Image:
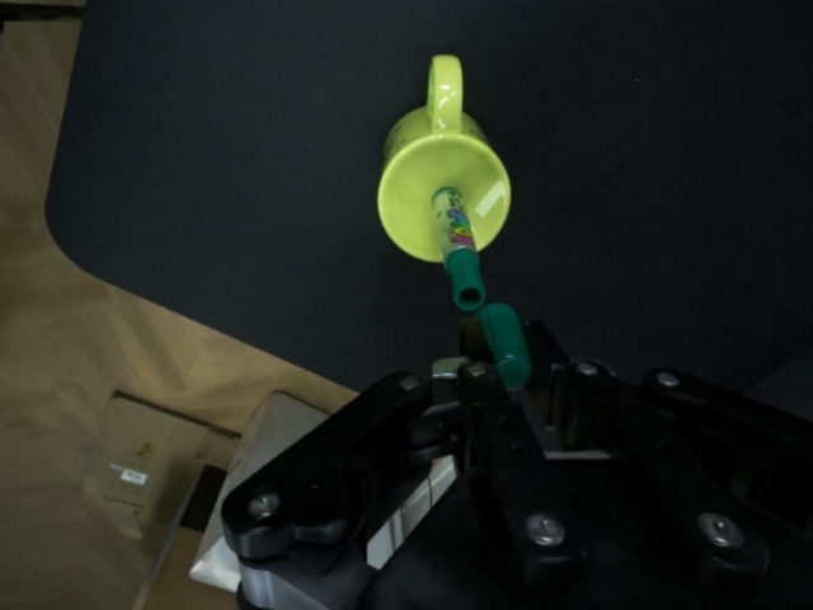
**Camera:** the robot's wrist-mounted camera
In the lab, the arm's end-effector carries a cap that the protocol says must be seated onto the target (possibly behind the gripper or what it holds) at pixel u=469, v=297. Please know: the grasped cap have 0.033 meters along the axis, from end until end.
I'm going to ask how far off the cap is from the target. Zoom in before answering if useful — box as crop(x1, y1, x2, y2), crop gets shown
crop(400, 270, 560, 430)
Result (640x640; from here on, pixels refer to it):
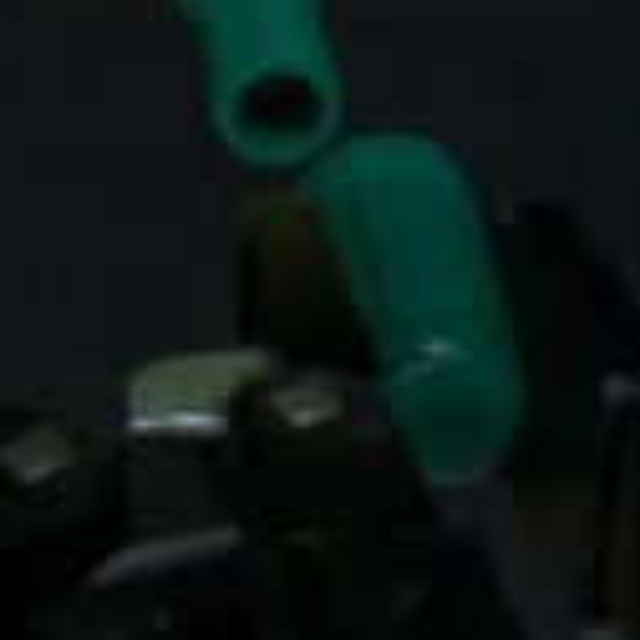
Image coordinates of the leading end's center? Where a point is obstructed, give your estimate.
(378, 213)
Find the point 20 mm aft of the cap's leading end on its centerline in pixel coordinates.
(413, 332)
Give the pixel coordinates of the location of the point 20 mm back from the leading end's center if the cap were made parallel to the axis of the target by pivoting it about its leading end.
(417, 345)
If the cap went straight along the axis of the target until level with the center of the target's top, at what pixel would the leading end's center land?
(350, 119)
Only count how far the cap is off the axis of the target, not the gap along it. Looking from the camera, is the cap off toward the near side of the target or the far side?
Far side
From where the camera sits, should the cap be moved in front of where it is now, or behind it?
in front
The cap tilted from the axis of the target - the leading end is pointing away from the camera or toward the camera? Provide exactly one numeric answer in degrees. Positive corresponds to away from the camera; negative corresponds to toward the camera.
4
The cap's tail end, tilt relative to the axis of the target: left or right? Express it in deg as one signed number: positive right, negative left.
0
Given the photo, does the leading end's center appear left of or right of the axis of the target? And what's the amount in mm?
7 mm right
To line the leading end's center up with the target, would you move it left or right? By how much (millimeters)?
7 mm left
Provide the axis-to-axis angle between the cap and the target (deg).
4
